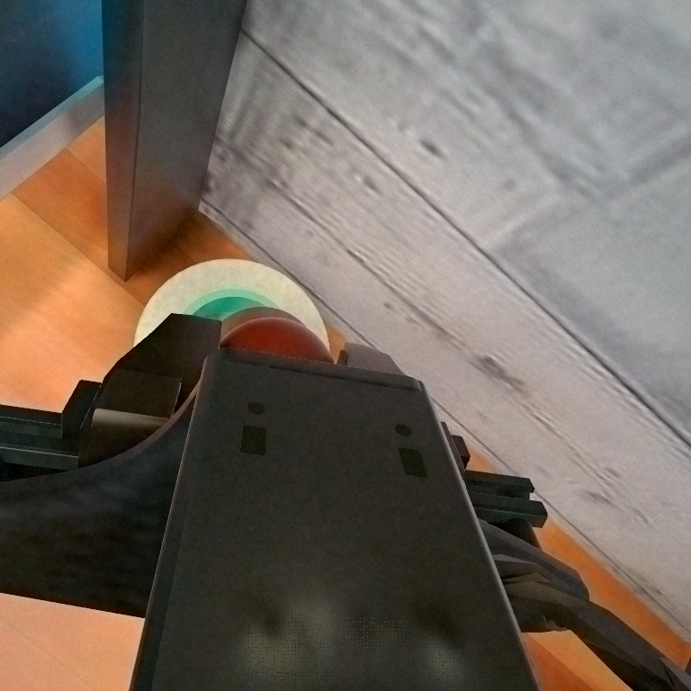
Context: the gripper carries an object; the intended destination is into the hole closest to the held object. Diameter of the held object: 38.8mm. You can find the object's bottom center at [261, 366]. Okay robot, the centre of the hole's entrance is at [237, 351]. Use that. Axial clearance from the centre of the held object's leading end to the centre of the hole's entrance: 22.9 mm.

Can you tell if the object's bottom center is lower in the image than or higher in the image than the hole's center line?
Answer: lower

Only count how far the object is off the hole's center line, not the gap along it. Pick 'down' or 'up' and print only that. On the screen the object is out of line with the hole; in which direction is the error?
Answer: down

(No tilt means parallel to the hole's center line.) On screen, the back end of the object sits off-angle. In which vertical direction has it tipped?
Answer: Down

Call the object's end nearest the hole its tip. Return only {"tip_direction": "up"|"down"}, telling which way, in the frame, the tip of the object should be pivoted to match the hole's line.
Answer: {"tip_direction": "down"}

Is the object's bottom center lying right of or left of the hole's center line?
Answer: right

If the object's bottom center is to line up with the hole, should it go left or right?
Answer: left

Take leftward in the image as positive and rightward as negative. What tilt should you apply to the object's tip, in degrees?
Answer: 8°

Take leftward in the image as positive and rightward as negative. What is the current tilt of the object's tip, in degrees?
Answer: -8°
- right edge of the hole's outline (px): [292, 354]
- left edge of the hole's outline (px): [178, 347]
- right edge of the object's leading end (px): [320, 369]
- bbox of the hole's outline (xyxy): [178, 296, 292, 407]
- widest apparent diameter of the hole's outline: 115 px
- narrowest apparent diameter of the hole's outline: 110 px
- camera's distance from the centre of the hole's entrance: 22.1 cm
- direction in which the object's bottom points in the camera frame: [-0.18, -0.04, 0.98]
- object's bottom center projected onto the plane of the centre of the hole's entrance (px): [250, 376]
